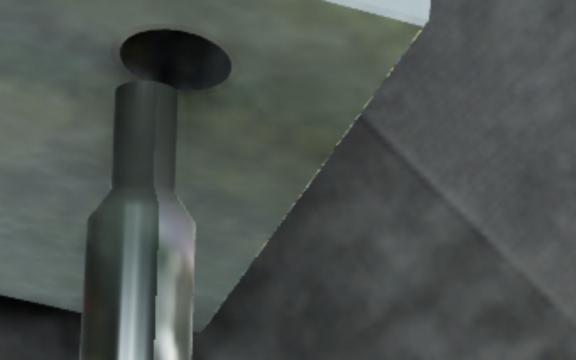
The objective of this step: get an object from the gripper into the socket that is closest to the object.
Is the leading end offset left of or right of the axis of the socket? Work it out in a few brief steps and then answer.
Leading end at x=146, y=93, socket at x=175, y=60
Gap along the axis ≈ 2.2 mm
Pushed straight in, it lands at x=150, y=73
Its miss has a component of 22.9 px left
Scale that way ≈ 10.57 px/mm
Offset = 22.9 / 10.57 = 2.2 mm
Answer: Left

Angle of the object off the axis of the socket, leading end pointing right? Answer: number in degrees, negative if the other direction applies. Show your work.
Leading end at x=146, y=93
20 mm back along its center line: x=138, y=296
If it were straight, that would be at x=112, y=285
The difference has a component of 27.4 px right
At about 11.13 px/mm, that's 27.4 / 11.13 = 2.5 mm
Its rear end leans asin(2.5 / 20) = 7° that way, so its leading end points left
Answer: -7

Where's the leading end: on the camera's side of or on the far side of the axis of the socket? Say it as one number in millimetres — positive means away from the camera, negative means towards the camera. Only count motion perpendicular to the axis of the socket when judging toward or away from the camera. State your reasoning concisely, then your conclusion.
Leading end at x=146, y=93, socket at x=175, y=60
Gap along the axis ≈ 2.2 mm
Pushed straight in, it lands at x=150, y=73
Its miss has a component of 17.0 px away from the camera
Scale that way ≈ 5.46 px/mm
Offset = 17.0 / 5.46 = 3.1 mm
Answer: 3.1

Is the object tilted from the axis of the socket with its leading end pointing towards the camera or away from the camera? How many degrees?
Towards, 7°

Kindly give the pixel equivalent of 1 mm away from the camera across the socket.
5.6

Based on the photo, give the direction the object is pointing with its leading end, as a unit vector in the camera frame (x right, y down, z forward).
[0.02, -0.94, 0.33]

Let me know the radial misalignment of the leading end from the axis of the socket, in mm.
3.8 mm
